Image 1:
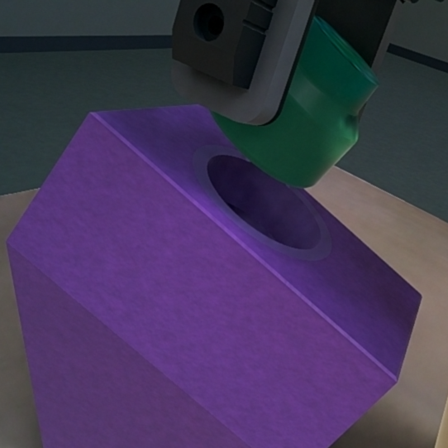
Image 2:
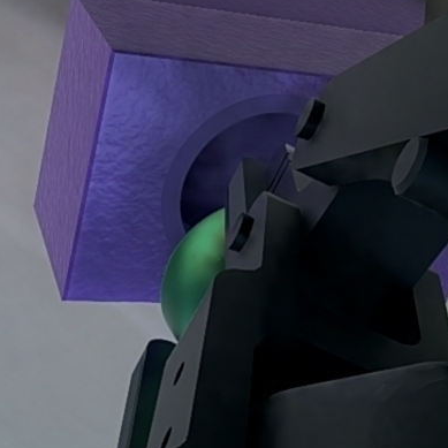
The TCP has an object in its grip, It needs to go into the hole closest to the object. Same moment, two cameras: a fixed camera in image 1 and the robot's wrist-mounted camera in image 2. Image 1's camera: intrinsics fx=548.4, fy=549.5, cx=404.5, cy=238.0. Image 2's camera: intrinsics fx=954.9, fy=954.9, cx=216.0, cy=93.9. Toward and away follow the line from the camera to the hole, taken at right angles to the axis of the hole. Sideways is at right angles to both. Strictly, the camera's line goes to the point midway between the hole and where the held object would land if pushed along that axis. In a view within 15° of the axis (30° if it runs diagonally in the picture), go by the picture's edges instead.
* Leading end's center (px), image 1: (263, 138)
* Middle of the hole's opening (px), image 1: (267, 201)
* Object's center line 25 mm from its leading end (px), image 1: (337, 60)
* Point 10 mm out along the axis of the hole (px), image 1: (290, 172)
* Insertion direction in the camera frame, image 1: [-0.66, 0.69, 0.29]
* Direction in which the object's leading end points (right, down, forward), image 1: [-0.72, 0.63, 0.29]
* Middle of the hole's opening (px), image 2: (264, 193)
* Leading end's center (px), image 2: (240, 275)
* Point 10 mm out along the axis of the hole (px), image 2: (283, 218)
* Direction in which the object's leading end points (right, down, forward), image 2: [-0.39, -0.37, 0.84]
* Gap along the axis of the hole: 15.1 mm
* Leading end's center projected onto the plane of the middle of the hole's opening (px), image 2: (214, 234)
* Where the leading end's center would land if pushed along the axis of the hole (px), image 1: (226, 185)
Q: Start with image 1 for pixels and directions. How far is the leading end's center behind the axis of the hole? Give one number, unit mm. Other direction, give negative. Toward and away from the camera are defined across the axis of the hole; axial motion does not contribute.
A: -7.6
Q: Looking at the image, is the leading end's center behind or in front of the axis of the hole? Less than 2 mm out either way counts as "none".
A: In front
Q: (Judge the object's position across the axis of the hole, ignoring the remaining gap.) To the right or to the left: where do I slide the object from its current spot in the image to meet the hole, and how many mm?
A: To the right, 9.9 mm
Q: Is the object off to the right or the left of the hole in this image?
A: The left
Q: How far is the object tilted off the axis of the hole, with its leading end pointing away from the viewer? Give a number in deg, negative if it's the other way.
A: 1
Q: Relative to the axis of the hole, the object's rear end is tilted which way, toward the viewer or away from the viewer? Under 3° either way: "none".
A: none
